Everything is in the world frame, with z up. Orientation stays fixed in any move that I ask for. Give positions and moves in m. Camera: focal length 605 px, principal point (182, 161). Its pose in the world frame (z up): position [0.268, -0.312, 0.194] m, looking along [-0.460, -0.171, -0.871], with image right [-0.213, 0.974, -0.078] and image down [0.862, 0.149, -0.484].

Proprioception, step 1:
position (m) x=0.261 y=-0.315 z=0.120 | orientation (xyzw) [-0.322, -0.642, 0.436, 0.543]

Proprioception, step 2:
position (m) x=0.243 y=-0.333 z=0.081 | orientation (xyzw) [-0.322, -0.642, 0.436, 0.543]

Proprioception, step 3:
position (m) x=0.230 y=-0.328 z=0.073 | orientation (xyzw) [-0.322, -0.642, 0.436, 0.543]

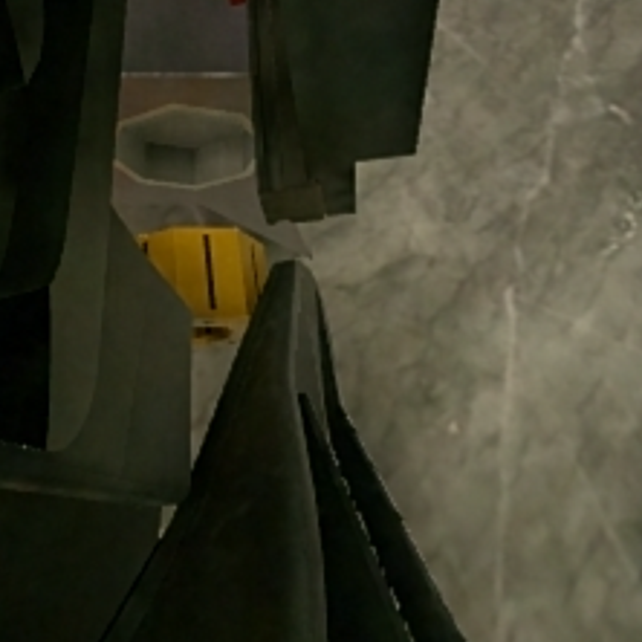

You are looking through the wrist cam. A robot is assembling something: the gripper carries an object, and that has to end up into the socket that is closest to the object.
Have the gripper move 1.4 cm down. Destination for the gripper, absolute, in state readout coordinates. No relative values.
x=0.230 y=-0.328 z=0.059
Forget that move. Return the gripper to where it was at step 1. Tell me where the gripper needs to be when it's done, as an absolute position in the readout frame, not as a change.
x=0.261 y=-0.315 z=0.120
